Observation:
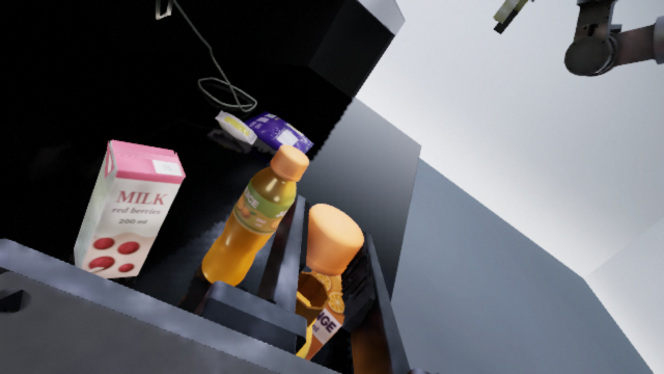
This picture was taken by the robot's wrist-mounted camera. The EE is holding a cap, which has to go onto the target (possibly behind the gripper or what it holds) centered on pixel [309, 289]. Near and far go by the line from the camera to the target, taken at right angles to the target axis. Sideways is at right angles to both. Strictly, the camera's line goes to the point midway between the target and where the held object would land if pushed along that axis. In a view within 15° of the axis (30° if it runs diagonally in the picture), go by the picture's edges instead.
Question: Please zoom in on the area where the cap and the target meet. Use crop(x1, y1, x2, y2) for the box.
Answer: crop(220, 190, 370, 340)
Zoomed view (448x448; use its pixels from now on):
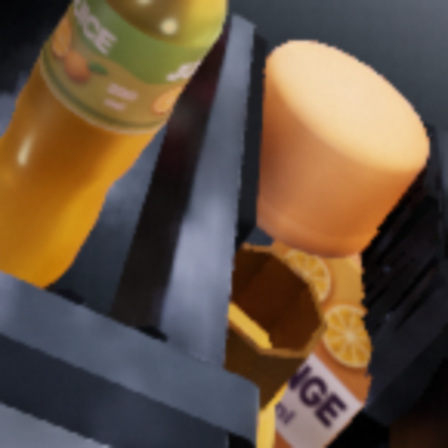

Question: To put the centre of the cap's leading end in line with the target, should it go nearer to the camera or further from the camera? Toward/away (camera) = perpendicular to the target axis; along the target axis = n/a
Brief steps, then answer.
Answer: Bottom at (292, 184), target at (267, 296)
Gap along the axis ≈ 25.8 mm
Pushed straight on, it lands at (216, 283)
Its miss has a component of 23.3 px nearer to the camera
Scale that way ≈ 3.76 px/mm
Offset = 23.3 / 3.76 = 6.2 mm
So: Further

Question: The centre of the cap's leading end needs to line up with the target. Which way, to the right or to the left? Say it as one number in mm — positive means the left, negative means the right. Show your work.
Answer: Bottom at (292, 184), target at (267, 296)
Gap along the axis ≈ 25.8 mm
Pushed straight on, it lands at (216, 283)
Its miss has a component of 48.5 px to the left
Scale that way ≈ 5.68 px/mm
Offset = 48.5 / 5.68 = 8.5 mm
So: -8.5

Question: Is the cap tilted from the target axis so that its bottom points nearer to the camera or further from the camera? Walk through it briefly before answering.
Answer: Bottom at (292, 184)
10 mm back along its center line: (324, 141)
If it were straight, that would be at (324, 143)
The difference has a component of 1.3 px further from the camera
At about 3.21 px/mm, that's 1.3 / 3.21 = 0.4 mm
Its top leans asin(0.4 / 10) = 2° that way, so its bottom points nearer to the camera
So: Nearer

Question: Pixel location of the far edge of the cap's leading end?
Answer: (323, 150)

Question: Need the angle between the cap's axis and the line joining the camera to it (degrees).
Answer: 59°

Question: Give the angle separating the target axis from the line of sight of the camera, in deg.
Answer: 51°

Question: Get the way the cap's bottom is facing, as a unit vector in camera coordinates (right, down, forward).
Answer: [-0.52, 0.77, 0.36]

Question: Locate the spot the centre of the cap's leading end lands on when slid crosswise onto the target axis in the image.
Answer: (345, 201)
